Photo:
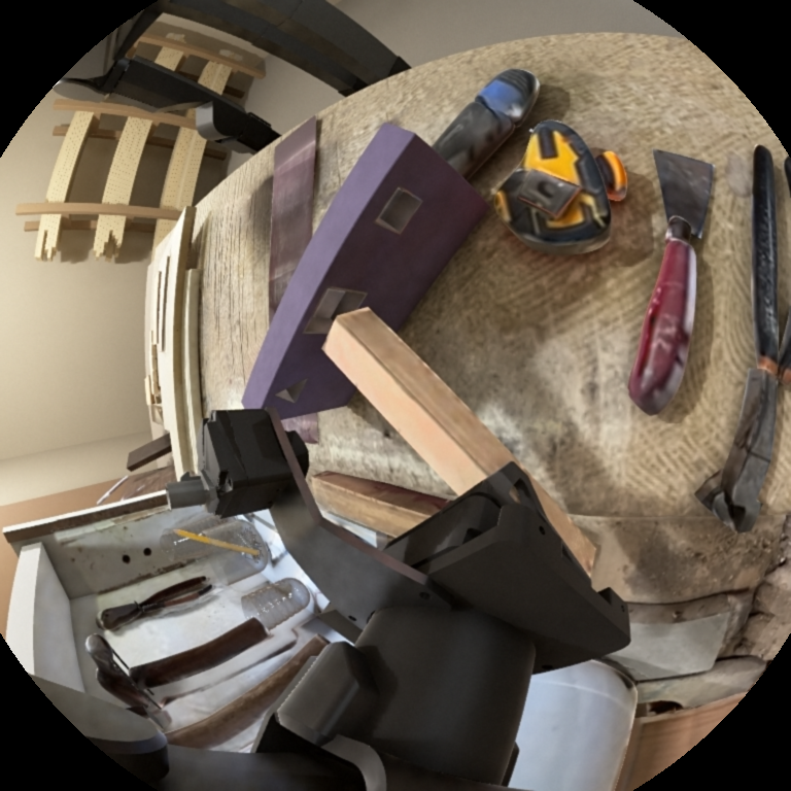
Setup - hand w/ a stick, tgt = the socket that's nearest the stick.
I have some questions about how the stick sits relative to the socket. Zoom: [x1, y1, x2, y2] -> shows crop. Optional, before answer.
[240, 200, 480, 440]
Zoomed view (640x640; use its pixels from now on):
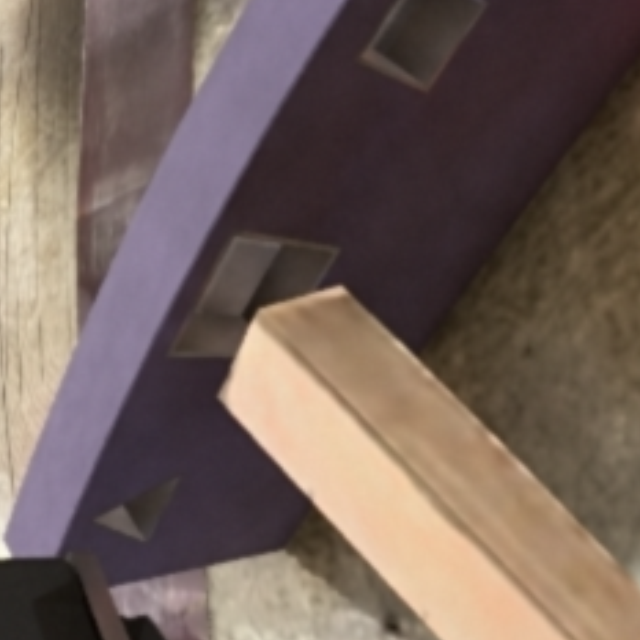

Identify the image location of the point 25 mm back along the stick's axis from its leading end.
[354, 417]

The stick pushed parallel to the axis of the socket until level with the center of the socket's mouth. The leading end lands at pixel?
[249, 304]

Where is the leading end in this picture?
[279, 340]

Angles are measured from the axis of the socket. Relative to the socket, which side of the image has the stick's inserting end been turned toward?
Left

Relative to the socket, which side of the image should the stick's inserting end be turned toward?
Right

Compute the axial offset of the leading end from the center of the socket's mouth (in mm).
13.2

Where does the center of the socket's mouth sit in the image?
[255, 300]

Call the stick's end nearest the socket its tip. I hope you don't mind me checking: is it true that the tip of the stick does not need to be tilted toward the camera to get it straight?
Yes

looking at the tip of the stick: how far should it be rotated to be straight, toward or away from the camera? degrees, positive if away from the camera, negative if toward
+10°

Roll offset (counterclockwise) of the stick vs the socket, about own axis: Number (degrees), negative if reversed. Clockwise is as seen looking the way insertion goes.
11
